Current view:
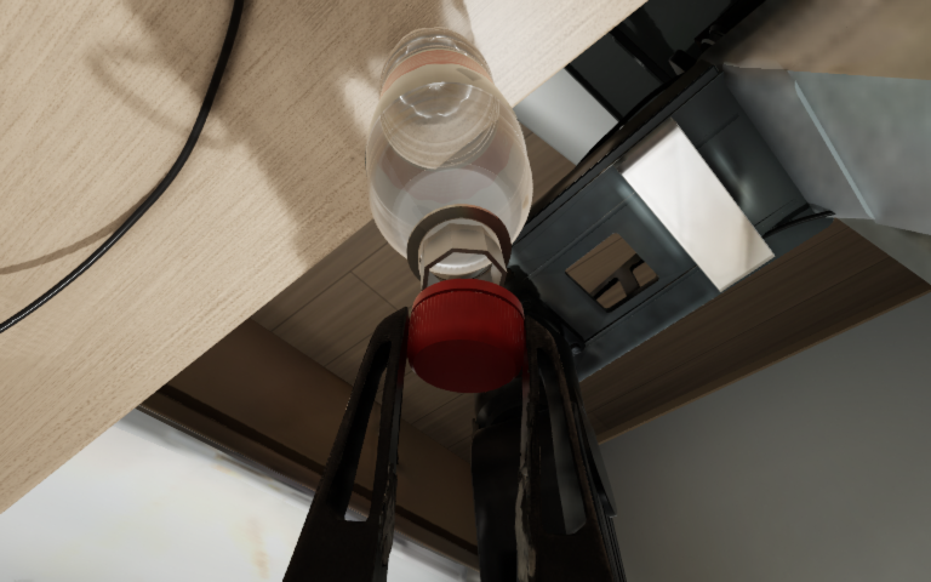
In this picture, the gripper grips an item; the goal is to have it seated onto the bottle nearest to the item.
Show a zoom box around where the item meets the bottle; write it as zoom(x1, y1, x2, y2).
zoom(400, 220, 620, 440)
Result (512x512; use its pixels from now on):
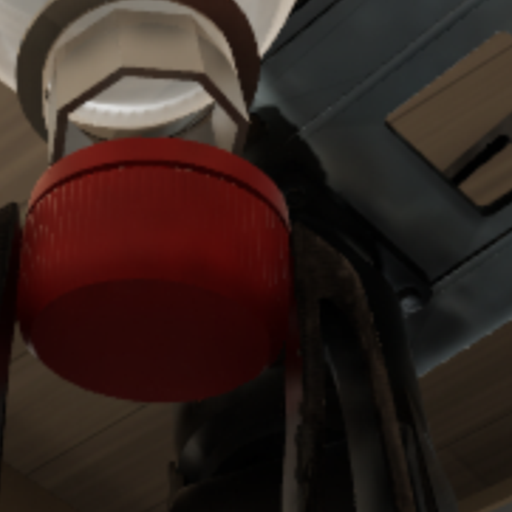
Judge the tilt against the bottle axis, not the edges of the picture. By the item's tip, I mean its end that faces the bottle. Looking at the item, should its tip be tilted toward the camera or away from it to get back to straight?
away
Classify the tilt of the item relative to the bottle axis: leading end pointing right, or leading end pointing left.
right
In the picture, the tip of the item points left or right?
right
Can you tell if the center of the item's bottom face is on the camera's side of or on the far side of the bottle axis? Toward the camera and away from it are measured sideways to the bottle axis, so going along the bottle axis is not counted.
far side
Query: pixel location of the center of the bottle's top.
[148, 148]
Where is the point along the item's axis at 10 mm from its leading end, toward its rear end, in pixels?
[153, 291]
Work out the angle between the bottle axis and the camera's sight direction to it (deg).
38
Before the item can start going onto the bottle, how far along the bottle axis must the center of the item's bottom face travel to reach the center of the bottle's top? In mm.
11.8 mm
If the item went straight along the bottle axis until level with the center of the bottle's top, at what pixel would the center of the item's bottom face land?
[149, 159]
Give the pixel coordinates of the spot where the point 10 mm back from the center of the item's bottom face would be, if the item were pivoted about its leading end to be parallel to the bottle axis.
[166, 279]
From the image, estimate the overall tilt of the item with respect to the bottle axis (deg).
15
